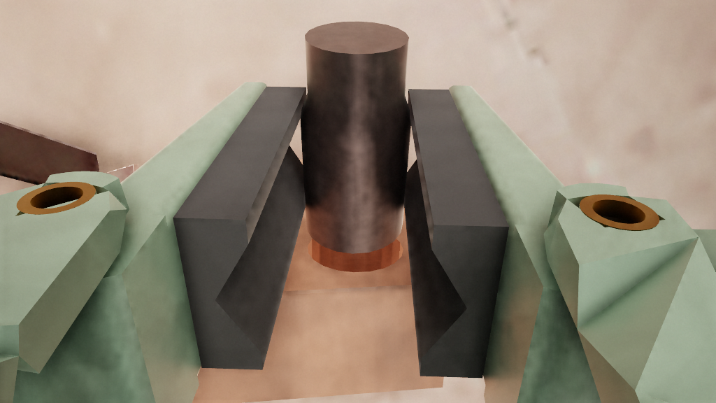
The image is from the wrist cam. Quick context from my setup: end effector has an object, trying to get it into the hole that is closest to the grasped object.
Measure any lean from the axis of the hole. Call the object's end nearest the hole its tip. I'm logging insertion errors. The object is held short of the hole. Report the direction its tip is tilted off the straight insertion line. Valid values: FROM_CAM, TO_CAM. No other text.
FROM_CAM
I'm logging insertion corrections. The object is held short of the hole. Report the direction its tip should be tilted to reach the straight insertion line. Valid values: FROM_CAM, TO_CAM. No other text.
TO_CAM
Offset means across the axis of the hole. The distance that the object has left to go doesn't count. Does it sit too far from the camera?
No.
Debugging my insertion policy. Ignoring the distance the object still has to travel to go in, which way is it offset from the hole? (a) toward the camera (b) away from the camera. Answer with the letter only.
a
